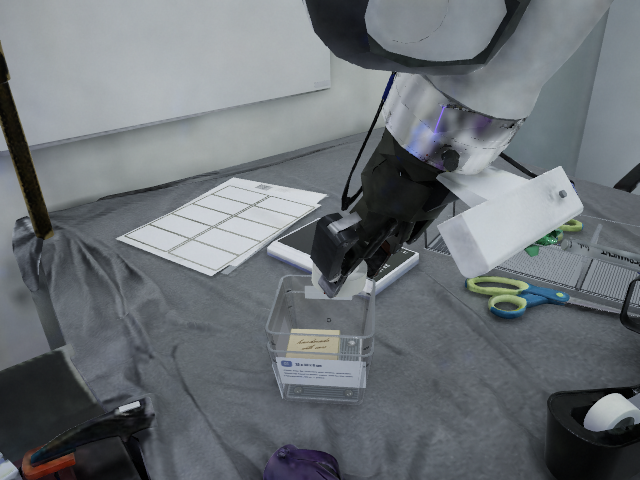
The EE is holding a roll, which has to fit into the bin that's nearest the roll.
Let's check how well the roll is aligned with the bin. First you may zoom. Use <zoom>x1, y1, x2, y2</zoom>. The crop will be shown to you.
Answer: <zoom>180, 150, 430, 400</zoom>
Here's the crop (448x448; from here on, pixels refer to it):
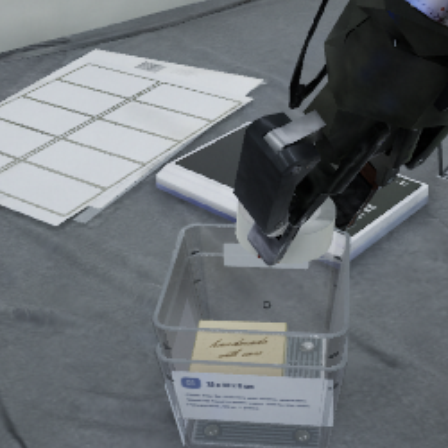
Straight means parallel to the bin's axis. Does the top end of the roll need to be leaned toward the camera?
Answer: No
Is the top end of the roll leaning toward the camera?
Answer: Yes
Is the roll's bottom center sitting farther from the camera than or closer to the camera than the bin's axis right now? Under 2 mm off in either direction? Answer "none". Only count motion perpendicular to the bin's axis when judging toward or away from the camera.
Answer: farther
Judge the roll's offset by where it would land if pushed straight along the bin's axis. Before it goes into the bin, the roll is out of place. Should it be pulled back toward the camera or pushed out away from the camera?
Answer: Pulled back
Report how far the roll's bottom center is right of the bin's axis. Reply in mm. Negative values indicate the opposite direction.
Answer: 15.0
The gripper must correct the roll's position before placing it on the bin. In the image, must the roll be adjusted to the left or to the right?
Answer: To the left
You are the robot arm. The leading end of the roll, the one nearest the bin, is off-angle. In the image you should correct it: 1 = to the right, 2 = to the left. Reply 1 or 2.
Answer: 1
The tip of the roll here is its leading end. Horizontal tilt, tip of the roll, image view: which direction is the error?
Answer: Left
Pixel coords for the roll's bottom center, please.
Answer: [284, 234]
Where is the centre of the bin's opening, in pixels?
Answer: [257, 274]
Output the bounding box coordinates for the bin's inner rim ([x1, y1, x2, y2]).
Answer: [154, 225, 346, 334]
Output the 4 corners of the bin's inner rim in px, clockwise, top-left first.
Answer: [186, 225], [346, 230], [343, 334], [154, 325]
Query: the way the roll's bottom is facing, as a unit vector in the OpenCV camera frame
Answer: [-0.06, 0.85, 0.52]
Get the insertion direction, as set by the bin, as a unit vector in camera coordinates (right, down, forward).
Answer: [0.03, 0.88, 0.47]
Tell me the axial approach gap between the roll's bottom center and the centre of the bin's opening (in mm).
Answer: 16.1 mm
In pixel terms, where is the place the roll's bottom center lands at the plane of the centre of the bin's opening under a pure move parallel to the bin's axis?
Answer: [284, 258]
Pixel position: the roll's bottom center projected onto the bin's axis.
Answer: [256, 250]
